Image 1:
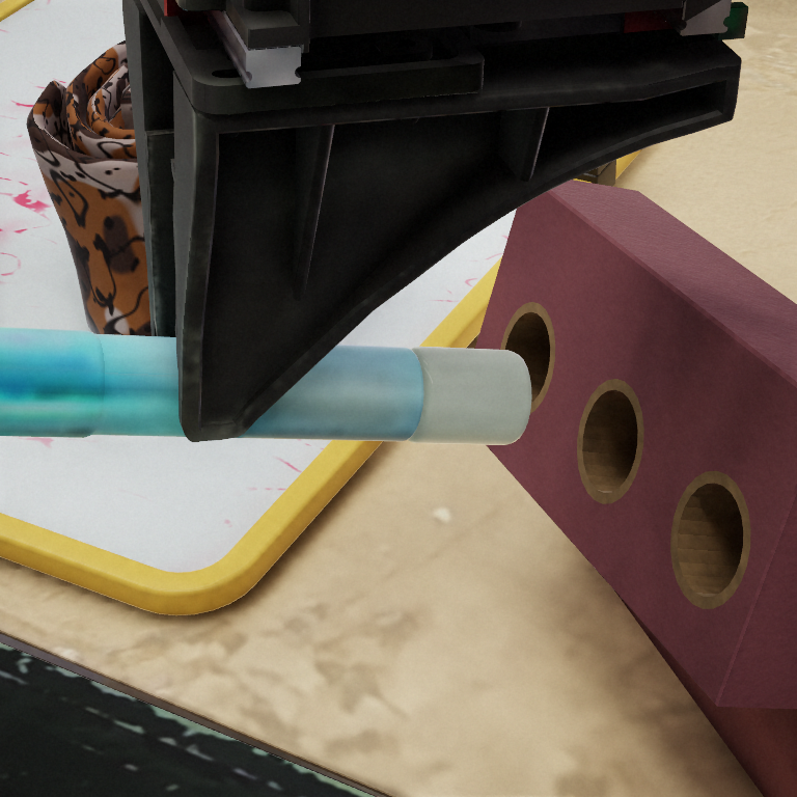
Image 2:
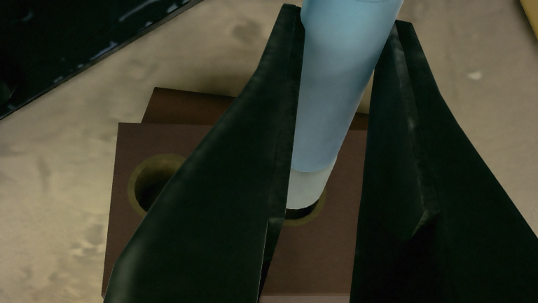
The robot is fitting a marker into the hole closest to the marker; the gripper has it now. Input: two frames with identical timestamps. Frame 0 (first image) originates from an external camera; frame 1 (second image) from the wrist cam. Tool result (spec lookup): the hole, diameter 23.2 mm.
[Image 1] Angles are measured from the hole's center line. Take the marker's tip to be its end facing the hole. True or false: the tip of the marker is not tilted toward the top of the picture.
False
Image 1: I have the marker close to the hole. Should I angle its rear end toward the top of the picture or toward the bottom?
Top
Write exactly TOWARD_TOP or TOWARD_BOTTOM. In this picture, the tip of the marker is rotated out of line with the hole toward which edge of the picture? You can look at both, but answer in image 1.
TOWARD_TOP
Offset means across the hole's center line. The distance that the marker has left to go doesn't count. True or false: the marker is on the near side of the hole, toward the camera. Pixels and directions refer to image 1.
True
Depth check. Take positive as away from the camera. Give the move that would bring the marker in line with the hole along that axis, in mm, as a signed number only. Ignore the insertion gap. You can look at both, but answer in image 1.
+7.0
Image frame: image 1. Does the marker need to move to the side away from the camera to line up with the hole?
Yes
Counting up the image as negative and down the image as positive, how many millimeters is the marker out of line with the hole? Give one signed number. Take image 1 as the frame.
-7.4 mm
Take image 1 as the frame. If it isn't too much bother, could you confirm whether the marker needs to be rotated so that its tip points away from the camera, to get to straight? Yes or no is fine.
Yes
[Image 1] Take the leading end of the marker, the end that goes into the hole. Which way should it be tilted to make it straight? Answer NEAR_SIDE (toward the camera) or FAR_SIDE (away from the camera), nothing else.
FAR_SIDE
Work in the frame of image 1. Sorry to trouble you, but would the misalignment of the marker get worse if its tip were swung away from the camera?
No
